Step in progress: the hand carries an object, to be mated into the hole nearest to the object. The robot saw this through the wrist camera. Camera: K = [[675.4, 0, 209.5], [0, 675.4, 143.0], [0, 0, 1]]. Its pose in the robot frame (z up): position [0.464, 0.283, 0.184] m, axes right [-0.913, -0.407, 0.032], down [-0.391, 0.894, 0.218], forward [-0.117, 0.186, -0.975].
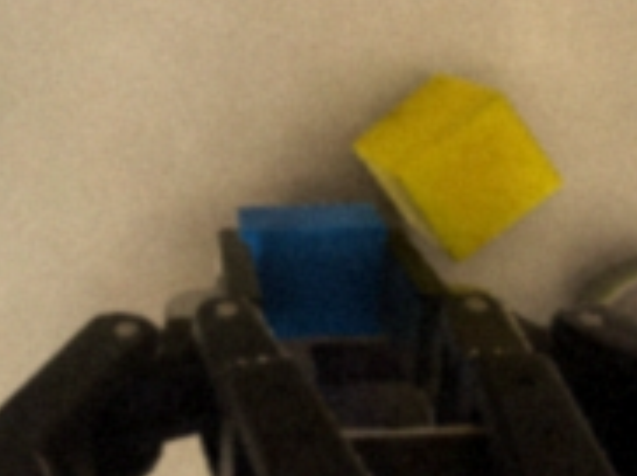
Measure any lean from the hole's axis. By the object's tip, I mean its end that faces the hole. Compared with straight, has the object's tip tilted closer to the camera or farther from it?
Farther from the camera.
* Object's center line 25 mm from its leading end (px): (308, 232)
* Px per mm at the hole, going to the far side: 2.0
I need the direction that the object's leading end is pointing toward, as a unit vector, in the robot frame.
[-0.43, 0.90, -0.07]
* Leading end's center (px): (307, 322)
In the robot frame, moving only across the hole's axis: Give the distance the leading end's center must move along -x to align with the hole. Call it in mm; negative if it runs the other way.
19.0
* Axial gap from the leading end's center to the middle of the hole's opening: 11.5 mm
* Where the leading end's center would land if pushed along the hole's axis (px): (307, 362)
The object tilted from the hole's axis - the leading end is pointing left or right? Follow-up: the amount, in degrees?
Left, 1 deg
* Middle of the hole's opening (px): (387, 360)
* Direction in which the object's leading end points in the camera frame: [0.03, 0.96, 0.28]
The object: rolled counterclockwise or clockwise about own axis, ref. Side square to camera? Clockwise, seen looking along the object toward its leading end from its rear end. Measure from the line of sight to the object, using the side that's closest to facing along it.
Counterclockwise
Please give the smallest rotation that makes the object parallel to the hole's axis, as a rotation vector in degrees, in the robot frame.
[4, 2, 0]
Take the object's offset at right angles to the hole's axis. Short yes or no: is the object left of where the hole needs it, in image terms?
Yes
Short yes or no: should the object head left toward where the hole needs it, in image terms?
No
